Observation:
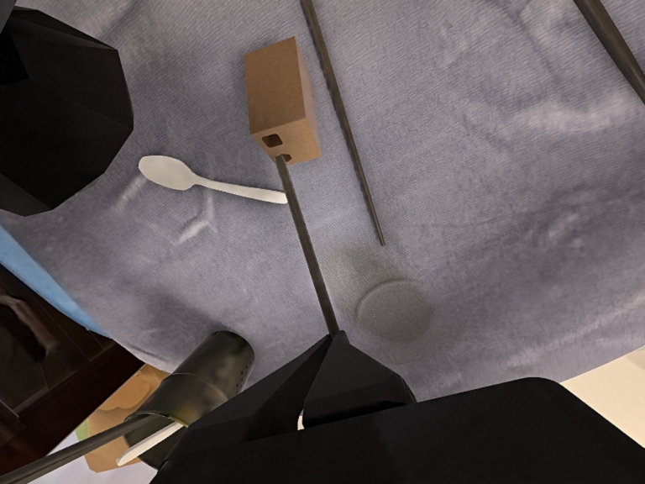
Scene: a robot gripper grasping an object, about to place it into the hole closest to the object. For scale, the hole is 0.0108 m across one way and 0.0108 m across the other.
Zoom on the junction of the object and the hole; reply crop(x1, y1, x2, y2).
crop(230, 100, 330, 200)
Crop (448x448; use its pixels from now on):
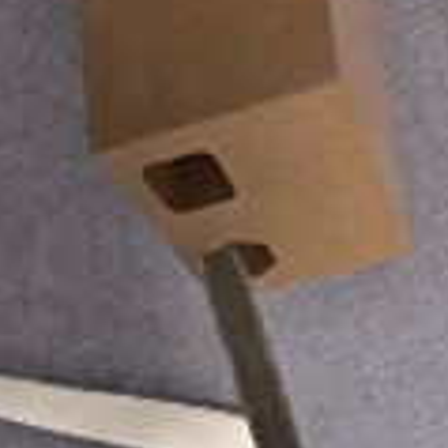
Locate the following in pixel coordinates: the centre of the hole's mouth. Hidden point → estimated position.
[190, 183]
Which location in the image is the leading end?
[218, 255]
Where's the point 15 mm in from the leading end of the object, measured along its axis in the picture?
[247, 347]
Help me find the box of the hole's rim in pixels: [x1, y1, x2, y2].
[135, 148, 241, 216]
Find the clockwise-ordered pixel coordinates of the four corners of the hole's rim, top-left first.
[135, 169], [209, 148], [241, 197], [172, 216]
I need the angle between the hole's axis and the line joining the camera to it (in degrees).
53
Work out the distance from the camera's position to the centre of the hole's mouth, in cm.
14.5 cm
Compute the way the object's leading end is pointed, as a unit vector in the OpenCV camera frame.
[-0.31, -0.93, 0.17]
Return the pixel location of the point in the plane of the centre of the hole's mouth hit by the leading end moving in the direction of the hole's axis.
[212, 199]
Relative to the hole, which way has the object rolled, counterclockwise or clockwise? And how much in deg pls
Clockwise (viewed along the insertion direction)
Hard to tell from this view: probably between 28° clockwise and 2° counterclockwise. A closer look or another angle would help.
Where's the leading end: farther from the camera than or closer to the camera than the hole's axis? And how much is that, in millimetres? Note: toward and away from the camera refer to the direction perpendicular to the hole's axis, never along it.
3.5 mm farther
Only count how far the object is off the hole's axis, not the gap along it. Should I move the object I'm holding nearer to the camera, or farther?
I should move it nearer.
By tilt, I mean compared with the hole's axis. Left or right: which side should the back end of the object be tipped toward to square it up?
Left
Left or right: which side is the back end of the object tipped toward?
Right
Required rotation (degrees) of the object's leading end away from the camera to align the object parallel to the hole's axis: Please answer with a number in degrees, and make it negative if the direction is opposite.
-2
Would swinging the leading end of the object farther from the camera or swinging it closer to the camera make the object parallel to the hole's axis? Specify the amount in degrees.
2° closer
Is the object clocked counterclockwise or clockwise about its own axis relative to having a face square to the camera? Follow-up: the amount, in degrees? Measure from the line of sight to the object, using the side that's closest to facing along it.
Can't tell exactly from this view: probably between 7° clockwise and 24° counterclockwise. I'd look again from closer, or from another side.
